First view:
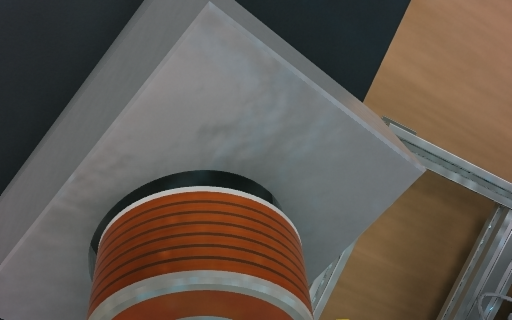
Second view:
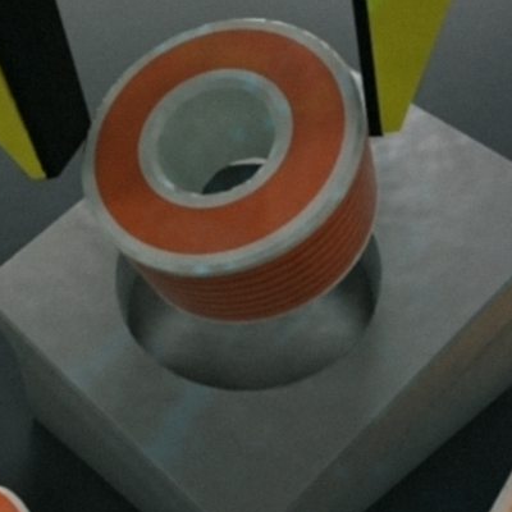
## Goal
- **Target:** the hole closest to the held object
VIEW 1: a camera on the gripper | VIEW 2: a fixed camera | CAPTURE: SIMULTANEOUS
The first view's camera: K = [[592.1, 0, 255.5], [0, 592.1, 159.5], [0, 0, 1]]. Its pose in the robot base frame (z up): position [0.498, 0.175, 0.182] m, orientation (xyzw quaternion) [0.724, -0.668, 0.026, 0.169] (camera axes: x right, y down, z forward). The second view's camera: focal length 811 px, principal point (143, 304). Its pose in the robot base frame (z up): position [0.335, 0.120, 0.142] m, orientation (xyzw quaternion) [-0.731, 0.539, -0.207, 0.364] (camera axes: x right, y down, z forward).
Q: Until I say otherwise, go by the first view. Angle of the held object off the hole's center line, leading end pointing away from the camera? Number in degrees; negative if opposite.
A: -6
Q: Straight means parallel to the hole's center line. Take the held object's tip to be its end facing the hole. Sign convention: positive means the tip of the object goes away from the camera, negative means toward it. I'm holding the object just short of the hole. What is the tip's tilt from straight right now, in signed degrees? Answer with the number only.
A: -6
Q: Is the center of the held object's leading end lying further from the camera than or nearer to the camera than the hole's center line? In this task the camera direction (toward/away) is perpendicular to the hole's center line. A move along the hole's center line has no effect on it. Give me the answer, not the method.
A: nearer
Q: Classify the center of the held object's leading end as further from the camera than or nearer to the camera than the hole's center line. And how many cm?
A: nearer, 0.7 cm
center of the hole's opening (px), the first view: (192, 254)
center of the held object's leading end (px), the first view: (201, 256)
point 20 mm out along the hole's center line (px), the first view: (209, 317)
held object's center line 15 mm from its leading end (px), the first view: (201, 314)
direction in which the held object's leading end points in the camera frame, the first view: [-0.07, -0.66, 0.75]
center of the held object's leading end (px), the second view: (248, 207)
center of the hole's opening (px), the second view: (245, 268)
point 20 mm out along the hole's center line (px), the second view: (239, 203)
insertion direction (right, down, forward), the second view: [0.15, 0.48, 0.86]
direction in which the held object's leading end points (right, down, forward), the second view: [0.35, 0.36, 0.87]
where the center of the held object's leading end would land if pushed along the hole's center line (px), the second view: (250, 235)
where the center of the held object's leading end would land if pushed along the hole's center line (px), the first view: (194, 230)
